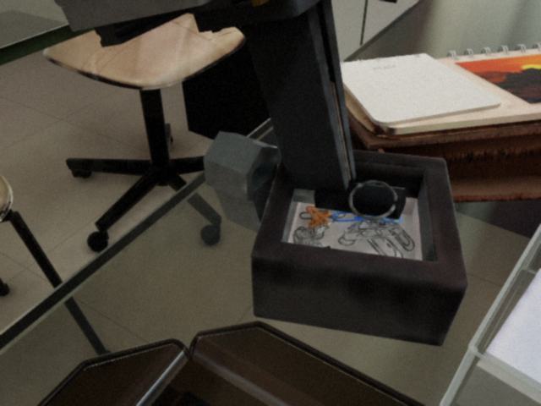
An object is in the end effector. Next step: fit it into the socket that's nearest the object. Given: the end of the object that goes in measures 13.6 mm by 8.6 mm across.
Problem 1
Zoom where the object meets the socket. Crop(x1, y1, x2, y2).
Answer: crop(230, 70, 440, 280)
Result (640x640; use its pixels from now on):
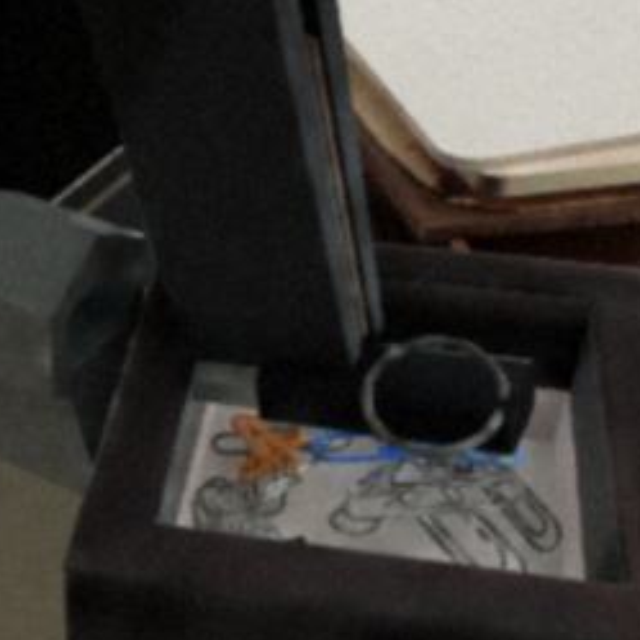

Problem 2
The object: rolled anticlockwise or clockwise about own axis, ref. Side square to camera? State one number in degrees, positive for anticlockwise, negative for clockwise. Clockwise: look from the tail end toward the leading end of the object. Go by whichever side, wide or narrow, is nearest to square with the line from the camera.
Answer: 36

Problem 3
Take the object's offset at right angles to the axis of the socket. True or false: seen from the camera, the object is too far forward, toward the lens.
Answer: False

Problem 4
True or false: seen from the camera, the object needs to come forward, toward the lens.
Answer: True

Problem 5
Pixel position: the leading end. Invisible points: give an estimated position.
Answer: (205, 367)

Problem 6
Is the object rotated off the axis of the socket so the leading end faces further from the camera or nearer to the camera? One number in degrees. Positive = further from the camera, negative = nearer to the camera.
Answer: 3

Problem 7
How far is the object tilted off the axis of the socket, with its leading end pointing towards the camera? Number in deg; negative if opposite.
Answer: -3

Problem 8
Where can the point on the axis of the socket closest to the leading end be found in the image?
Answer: (198, 354)

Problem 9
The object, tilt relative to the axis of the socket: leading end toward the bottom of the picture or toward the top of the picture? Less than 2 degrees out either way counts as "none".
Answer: Down

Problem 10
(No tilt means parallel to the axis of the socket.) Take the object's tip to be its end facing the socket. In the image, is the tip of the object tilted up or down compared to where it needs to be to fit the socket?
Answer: down

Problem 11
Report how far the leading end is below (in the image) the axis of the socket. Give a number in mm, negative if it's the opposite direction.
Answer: 1

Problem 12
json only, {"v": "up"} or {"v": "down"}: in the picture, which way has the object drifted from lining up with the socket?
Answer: {"v": "down"}

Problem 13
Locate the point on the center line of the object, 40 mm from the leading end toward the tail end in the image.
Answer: (471, 400)

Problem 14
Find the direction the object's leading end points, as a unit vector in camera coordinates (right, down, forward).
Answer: [-0.87, -0.13, 0.47]

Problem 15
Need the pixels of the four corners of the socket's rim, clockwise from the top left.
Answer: (67, 312), (130, 257), (130, 321), (69, 376)

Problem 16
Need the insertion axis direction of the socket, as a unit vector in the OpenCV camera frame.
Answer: [-0.84, -0.34, 0.42]

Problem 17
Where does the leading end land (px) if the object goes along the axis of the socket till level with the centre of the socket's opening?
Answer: (108, 330)

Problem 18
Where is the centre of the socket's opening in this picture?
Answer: (100, 316)

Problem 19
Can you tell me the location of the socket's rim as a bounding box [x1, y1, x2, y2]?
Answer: [67, 257, 130, 376]
